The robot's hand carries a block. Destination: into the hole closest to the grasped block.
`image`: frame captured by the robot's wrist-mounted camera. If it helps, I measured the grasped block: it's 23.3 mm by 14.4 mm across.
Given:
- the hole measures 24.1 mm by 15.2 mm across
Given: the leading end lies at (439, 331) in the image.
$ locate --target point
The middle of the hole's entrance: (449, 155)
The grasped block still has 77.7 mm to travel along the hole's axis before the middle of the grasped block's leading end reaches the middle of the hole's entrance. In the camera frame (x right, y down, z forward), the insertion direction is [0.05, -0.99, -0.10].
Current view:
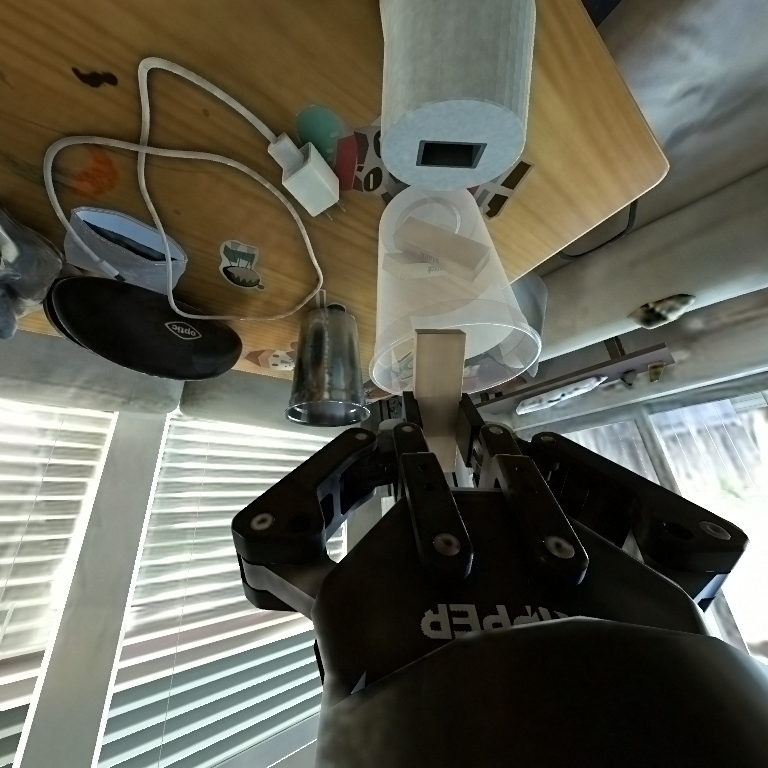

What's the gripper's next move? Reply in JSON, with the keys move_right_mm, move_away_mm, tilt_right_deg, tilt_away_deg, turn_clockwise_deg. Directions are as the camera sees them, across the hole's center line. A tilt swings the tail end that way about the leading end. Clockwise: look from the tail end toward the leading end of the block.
{"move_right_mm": -0.5, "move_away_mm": -4.2, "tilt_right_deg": 0, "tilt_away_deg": -13, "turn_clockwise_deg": 0}
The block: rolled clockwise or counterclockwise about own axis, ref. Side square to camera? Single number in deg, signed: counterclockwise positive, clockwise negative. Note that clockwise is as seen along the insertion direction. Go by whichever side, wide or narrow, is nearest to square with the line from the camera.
-10
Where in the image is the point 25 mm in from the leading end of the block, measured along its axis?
(436, 380)
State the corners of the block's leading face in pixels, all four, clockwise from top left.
(414, 328), (460, 329), (467, 333), (416, 333)
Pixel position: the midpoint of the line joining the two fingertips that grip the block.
(433, 408)
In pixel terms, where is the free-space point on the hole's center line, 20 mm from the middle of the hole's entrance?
(446, 202)
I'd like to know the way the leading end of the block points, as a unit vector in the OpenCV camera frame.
[0.00, -0.95, -0.31]
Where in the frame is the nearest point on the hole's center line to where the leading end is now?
(438, 330)
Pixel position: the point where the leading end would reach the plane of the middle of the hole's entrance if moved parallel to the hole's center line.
(450, 161)
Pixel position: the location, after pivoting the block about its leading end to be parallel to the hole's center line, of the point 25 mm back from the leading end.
(436, 382)
